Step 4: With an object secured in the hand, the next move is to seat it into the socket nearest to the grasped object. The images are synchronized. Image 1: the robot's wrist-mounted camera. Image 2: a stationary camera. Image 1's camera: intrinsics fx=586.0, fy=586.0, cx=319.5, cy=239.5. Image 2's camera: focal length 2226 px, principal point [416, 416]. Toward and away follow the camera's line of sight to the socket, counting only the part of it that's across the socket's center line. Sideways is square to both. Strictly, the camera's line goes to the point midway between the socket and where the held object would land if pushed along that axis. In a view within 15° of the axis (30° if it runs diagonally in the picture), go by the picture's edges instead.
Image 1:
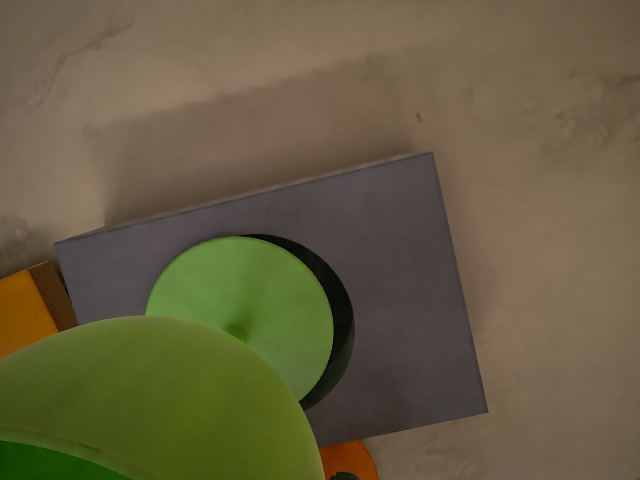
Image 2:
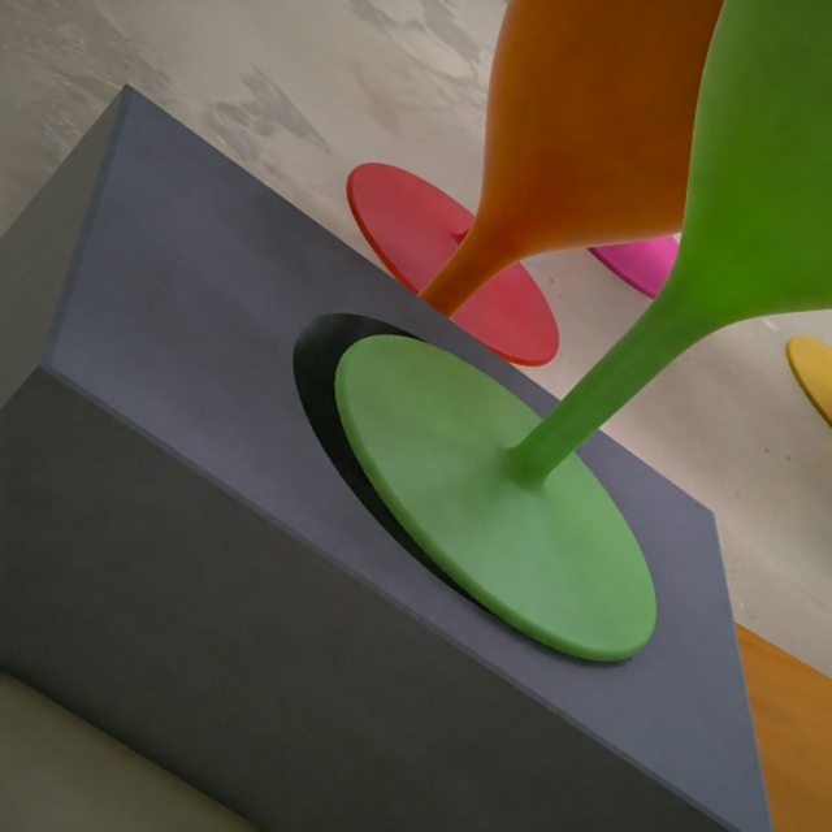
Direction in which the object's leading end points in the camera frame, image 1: [0.04, -0.15, 0.99]
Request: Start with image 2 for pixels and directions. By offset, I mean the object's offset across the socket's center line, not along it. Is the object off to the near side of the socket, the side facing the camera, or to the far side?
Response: far
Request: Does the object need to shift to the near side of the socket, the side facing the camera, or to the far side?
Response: near
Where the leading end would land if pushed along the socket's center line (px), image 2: [493, 499]
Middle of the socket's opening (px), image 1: [258, 329]
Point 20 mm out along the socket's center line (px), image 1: [250, 346]
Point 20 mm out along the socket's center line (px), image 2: [535, 398]
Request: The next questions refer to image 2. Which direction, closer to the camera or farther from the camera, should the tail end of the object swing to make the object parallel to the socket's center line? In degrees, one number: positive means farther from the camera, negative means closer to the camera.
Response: 0
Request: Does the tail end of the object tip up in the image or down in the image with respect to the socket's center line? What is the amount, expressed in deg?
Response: 0 degrees
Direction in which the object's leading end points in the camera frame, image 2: [-0.64, 0.65, 0.41]
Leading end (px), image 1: [239, 329]
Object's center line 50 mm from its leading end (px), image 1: [211, 377]
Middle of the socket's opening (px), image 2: [462, 471]
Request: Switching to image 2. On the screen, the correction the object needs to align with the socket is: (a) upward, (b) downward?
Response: (a) upward
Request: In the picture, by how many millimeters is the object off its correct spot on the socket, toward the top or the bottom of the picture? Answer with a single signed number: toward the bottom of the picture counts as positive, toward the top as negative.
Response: +7.4 mm
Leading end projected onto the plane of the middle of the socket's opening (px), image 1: [239, 329]
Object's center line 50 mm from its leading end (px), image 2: [685, 310]
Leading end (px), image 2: [496, 496]
